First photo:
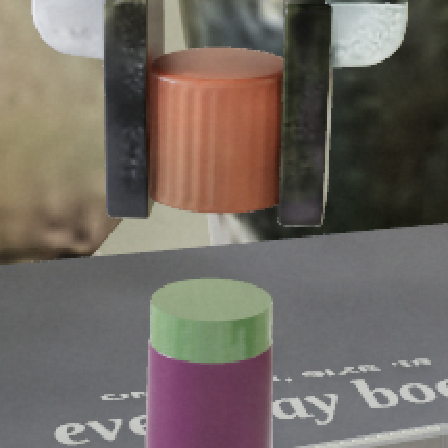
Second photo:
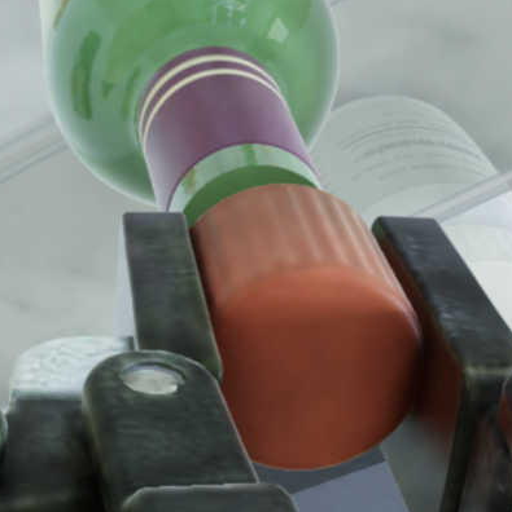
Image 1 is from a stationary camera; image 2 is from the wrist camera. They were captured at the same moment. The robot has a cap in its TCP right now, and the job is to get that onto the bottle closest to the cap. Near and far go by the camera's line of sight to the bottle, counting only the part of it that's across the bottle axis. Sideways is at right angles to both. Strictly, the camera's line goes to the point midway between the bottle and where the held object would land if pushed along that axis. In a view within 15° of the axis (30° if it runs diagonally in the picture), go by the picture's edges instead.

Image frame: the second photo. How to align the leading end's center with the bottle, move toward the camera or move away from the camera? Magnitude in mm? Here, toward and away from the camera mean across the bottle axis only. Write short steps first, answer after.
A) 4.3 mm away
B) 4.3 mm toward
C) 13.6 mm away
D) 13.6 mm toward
The second photo: leading end at (274, 281), bottle at (255, 241)
The first photo: leading end at (218, 192), bottle at (211, 299)
Let g be the gap along the axis, d the offset away from the second photo's camera, and s the offset to the right in the second photo
s ≈ 0.5 mm
In the second photo it looks 4.9 mm out along the axis: 0.43 g + 0.9 d = 4.9
In the first photo it looks 17.7 mm out along the axis: 0.94 g + 0.33 d - 0.11 s = 17.7
Solving: g = 20.4 mm, d = -4.3 mm
Answer: A

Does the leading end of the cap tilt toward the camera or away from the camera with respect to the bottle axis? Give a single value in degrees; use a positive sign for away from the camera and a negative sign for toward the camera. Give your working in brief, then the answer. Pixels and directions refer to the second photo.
If it were straight, the cap would be seen about 27° from end-on
It's seen about 27° from end-on
Its rear end leans 27 - 27 = 0°
Answer: 0
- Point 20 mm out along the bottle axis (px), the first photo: (213, 186)
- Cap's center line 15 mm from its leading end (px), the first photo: (220, 104)
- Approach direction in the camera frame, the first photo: [-0.02, 0.94, 0.34]
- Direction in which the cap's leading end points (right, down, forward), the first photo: [-0.02, 0.94, 0.34]
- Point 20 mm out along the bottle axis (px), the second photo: (280, 312)
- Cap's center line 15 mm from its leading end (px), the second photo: (297, 344)
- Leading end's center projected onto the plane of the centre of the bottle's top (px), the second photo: (248, 211)
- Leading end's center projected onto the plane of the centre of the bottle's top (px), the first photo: (216, 307)
